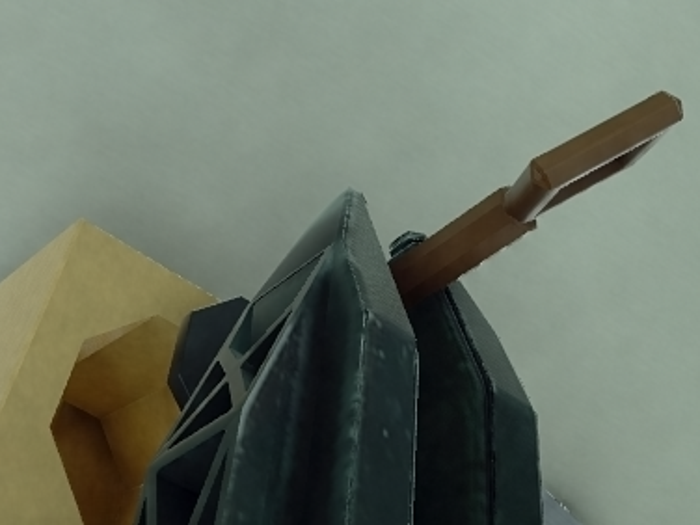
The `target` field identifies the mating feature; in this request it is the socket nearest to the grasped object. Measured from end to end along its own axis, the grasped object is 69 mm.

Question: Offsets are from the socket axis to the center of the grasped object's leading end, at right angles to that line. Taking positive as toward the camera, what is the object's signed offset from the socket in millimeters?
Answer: -9.5 mm
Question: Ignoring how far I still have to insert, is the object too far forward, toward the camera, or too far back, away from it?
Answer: It's too far back.
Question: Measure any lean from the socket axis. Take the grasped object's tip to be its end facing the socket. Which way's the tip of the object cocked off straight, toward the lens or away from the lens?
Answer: Toward
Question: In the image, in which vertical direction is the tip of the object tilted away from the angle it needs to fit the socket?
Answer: Down
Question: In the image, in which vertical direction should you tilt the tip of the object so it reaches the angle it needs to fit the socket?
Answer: Up
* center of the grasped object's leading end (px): (245, 392)
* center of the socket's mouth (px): (161, 432)
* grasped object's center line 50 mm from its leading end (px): (527, 202)
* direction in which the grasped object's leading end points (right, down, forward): [-0.62, 0.57, 0.54]
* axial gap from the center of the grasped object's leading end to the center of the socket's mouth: 7.6 mm
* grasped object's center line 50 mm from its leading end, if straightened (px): (523, 267)
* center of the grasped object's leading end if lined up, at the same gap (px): (191, 419)
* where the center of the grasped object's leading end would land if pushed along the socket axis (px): (214, 406)
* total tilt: 11°
